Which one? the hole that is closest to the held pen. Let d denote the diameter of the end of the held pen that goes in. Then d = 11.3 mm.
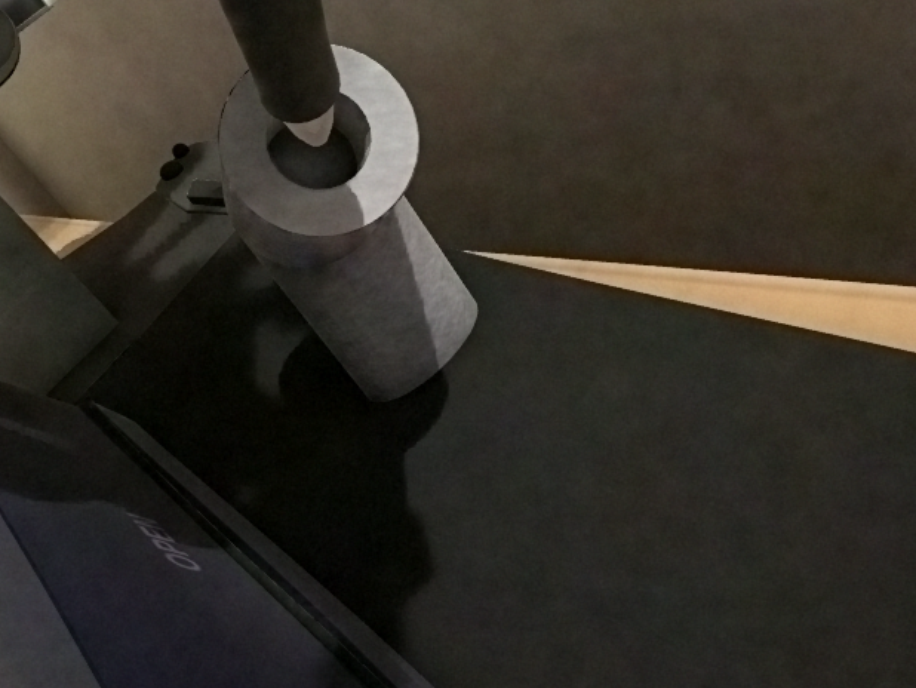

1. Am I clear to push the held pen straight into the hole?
No. Swing the held pen's back end 14.0 degrees to the right and 4.4 degrees nearer to the camera, pivoting on its leading end. Then slide it straight in.
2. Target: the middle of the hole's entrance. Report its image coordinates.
(318, 137)
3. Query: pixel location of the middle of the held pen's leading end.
(316, 135)
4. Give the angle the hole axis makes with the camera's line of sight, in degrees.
15.4 degrees
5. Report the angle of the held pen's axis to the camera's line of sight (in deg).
24.1 degrees
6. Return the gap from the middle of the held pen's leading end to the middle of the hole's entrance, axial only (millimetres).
2.3 mm
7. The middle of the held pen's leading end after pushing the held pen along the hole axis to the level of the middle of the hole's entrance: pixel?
(315, 139)
